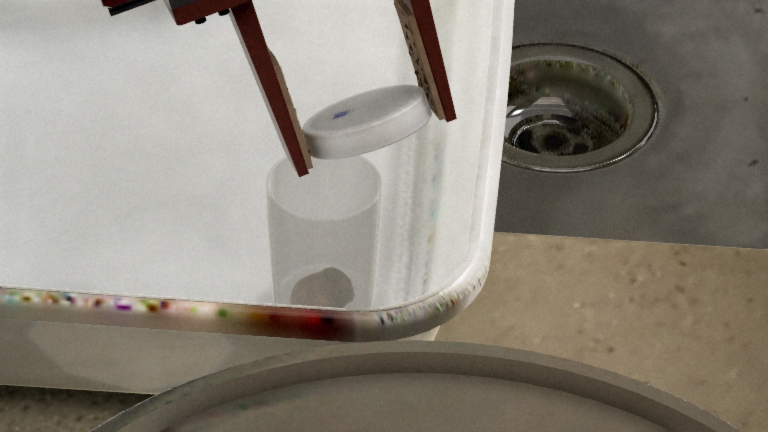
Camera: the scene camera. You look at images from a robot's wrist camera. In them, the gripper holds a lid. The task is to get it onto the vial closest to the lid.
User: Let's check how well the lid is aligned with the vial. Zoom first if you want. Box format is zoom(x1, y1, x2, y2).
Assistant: zoom(110, 0, 510, 400)
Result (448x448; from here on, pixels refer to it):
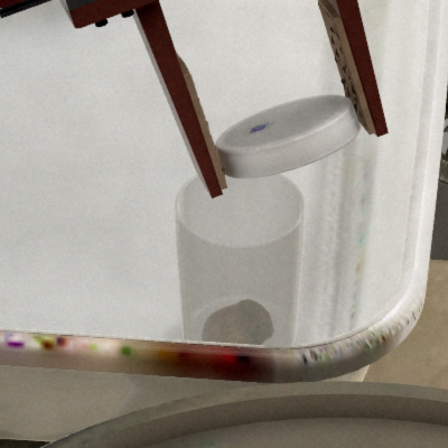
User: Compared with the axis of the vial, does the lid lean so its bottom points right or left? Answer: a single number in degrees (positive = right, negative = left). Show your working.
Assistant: Bottom at (291, 149)
10 mm back along its center line: (281, 118)
If it were straight, that would be at (292, 123)
The difference has a component of 10.5 px left
At about 3.35 px/mm, that's 10.5 / 3.35 = 3.1 mm
Its upper end leans asin(3.1 / 10) = 18° that way, so its bottom points right
Final answer: 18
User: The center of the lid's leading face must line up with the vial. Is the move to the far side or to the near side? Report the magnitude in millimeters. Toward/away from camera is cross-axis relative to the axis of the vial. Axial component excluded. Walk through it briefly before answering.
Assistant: Bottom at (291, 149), vial at (239, 204)
Gap along the axis ≈ 17.4 mm
Pushed straight on, it lands at (290, 193)
Its miss has a component of 11.1 px to the far side
Scale that way ≈ 2.11 px/mm
Offset = 11.1 / 2.11 = 5.3 mm
Final answer: 5.3 mm to the near side
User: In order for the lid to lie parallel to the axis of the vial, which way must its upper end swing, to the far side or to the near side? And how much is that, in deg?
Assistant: 22° to the near side
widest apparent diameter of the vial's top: 132 px
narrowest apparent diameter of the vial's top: 83 px
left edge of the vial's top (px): (173, 203)
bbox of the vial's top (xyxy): [173, 162, 305, 247]
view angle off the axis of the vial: 50°
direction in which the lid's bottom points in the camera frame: [0.30, 0.90, 0.30]
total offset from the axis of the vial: 16.3 mm
